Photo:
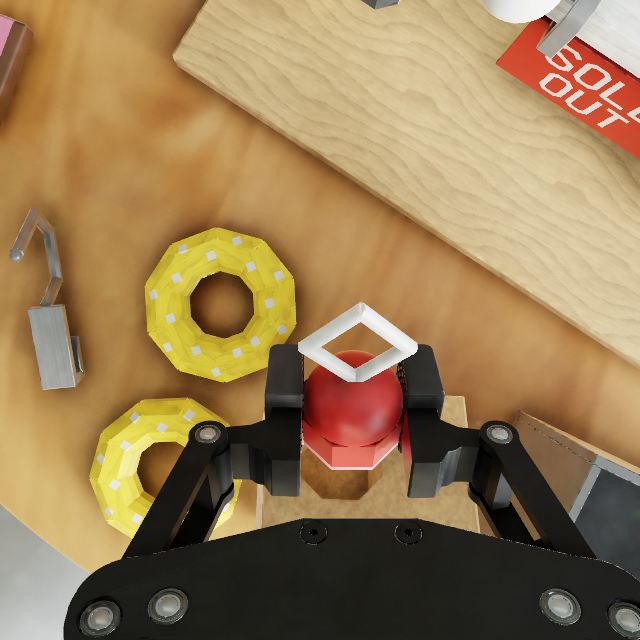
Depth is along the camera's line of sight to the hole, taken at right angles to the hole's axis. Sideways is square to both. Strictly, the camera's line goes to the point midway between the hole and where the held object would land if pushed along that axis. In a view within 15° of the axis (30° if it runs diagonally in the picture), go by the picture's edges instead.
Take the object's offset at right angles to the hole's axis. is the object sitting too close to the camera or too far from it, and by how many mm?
too close to the camera, 3 mm
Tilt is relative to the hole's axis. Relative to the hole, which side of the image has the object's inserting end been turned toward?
Right
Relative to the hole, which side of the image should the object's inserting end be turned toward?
Left
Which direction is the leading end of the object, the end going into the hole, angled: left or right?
right
